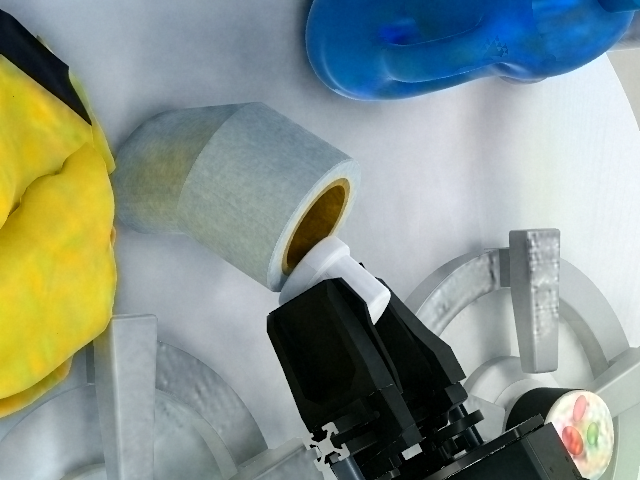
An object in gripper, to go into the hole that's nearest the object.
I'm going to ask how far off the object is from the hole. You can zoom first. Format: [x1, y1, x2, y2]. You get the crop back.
[130, 140, 420, 430]
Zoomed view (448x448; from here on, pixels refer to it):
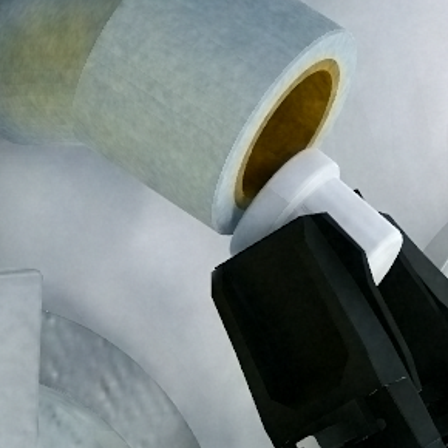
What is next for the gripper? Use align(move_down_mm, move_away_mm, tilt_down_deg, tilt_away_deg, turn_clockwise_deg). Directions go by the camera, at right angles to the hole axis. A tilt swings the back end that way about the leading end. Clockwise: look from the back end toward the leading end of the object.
align(-11.8, -8.1, -5, -3, 0)
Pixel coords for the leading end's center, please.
(272, 201)
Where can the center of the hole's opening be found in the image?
(287, 134)
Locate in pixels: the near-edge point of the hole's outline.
(267, 121)
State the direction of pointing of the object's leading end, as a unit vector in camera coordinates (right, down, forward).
[-0.76, -0.60, 0.25]
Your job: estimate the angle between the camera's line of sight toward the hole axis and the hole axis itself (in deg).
72.0°
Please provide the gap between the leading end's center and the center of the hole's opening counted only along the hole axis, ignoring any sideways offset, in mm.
2 mm
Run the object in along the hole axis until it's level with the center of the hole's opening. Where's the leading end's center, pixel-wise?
(264, 195)
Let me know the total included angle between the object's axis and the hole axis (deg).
6.1°
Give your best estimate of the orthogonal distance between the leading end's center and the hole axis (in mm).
14 mm
